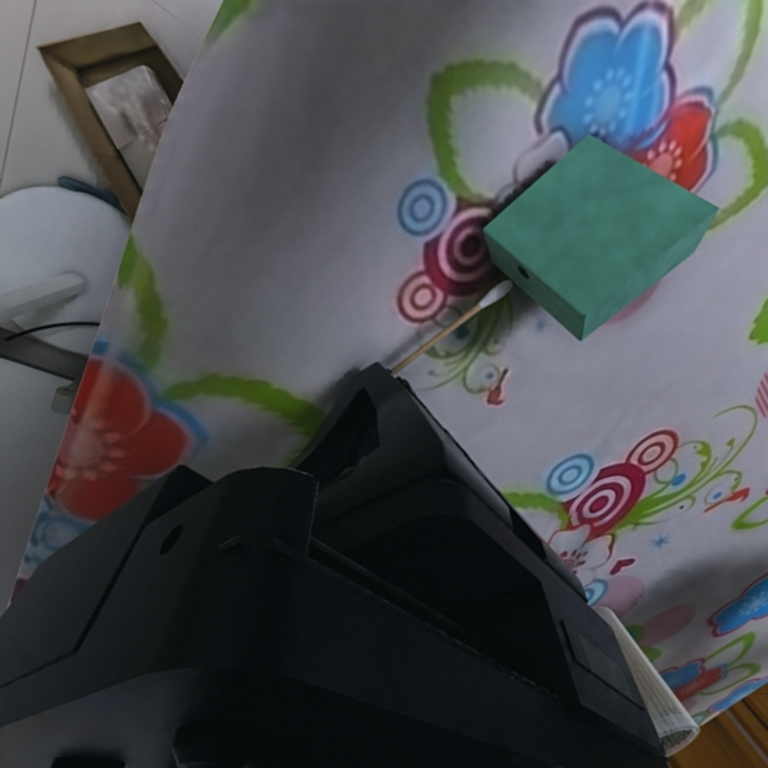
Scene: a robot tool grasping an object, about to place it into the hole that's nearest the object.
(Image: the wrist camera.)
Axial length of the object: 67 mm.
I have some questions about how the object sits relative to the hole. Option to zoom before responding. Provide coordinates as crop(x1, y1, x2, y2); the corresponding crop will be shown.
crop(440, 220, 560, 340)
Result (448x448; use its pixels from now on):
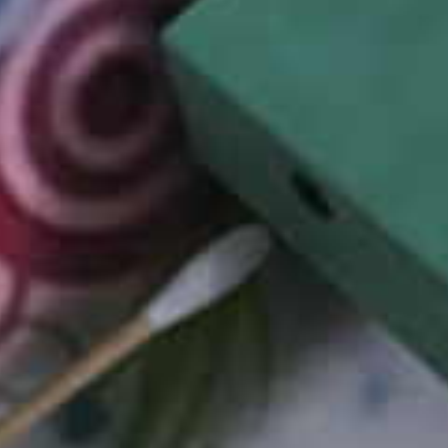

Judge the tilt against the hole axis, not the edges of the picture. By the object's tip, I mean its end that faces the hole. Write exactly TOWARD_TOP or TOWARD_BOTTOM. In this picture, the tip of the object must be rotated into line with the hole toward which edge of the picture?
TOWARD_TOP

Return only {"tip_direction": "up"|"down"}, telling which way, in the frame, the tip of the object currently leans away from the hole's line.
{"tip_direction": "down"}

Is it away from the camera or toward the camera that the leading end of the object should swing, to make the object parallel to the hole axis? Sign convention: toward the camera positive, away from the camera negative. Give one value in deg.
-4

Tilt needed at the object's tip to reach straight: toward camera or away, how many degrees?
Away, 4°

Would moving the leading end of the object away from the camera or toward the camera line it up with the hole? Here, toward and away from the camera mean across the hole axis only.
toward

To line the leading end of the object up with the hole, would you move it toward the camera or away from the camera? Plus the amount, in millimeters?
toward, 5.6 mm
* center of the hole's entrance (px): (310, 195)
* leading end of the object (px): (268, 231)
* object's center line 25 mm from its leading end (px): (28, 412)
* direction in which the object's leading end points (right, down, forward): [0.78, -0.58, -0.24]
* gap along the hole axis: 2.8 mm
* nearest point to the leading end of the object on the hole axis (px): (282, 219)
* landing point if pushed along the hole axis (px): (295, 208)
